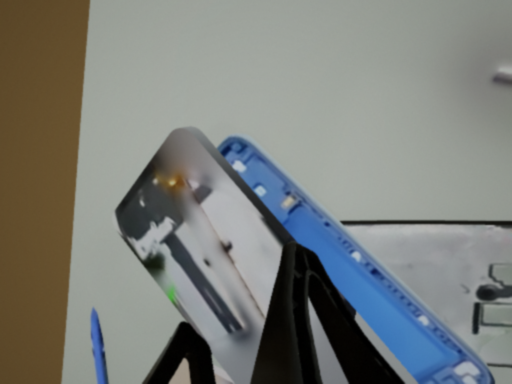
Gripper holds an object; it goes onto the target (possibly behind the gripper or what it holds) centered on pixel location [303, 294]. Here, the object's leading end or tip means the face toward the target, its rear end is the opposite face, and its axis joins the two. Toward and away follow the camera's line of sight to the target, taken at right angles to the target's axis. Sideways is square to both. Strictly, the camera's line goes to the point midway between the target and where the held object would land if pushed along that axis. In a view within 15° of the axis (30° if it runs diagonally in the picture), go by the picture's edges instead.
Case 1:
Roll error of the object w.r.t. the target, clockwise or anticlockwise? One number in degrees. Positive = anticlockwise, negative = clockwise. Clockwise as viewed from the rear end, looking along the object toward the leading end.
-6

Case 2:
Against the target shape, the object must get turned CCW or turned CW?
CCW

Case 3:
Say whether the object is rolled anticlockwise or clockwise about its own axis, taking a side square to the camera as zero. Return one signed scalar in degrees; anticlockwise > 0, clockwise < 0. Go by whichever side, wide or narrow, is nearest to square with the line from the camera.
-13

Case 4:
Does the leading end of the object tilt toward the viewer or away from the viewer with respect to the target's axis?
toward

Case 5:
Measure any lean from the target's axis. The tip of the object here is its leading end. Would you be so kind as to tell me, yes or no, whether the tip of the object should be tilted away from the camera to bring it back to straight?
Yes

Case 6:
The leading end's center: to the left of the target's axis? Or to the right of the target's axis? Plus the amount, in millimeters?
left, 21.8 mm

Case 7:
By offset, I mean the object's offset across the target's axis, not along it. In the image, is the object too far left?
Yes
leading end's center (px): [249, 296]
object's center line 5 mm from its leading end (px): [244, 302]
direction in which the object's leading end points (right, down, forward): [0.42, -0.28, 0.87]
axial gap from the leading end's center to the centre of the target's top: 29.8 mm
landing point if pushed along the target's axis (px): [268, 270]
